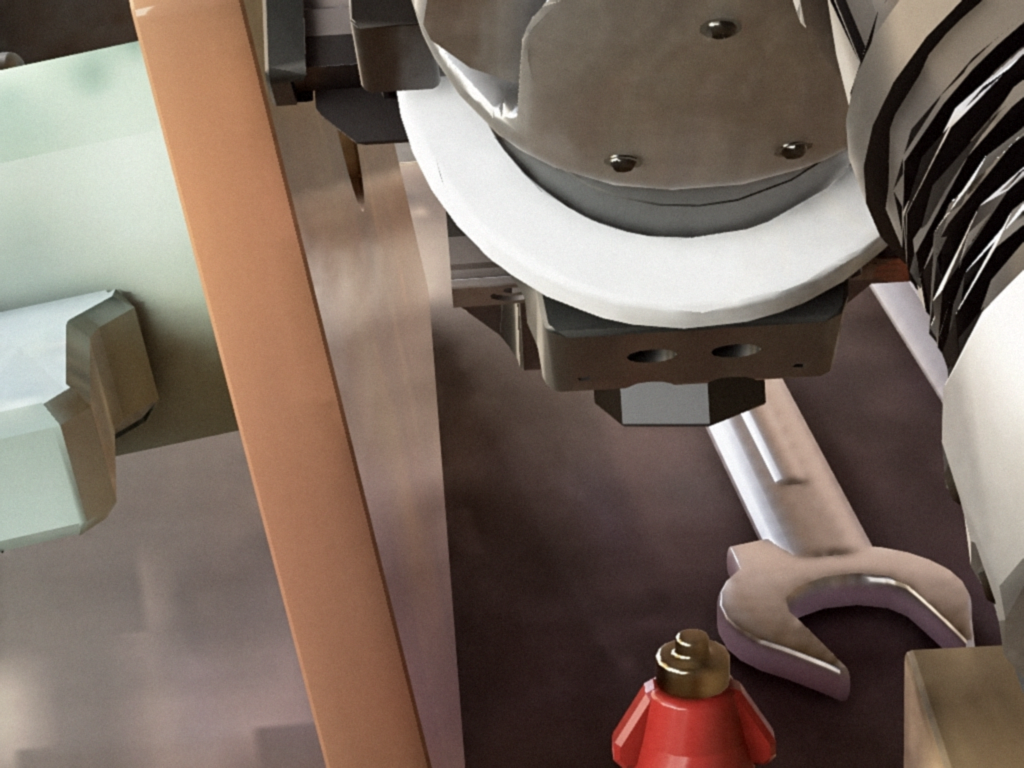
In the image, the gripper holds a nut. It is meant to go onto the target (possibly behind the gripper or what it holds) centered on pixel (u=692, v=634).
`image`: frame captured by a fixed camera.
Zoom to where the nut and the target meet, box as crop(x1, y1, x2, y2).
crop(490, 250, 940, 700)
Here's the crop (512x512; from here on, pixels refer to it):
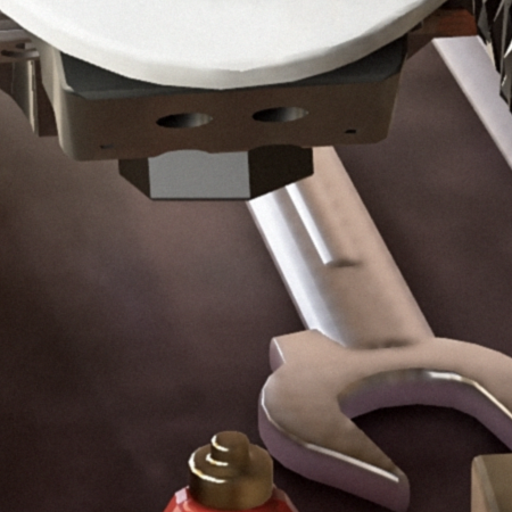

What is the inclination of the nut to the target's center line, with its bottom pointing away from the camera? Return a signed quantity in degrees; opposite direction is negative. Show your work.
If it were straight, the nut would be seen about 66° from end-on
It's seen about 73° from end-on
Its upper end leans 73 - 66 = 7° farther from the camera, so its bottom points closer to the camera
Answer: -7

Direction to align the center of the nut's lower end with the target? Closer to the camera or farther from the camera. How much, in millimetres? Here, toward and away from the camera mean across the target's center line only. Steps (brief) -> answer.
Bottom at [216, 176], target at [229, 437]
Gap along the axis ≈ 35.8 mm
Pushed straight on, it lands at [220, 429]
Its miss has a component of 8.3 px farther from the camera
Scale that way ≈ 3.52 px/mm
Offset = 8.3 / 3.52 = 2.4 mm
Answer: 2.4 mm closer

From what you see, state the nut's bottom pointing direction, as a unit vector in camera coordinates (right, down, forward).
[0.07, 0.96, 0.28]
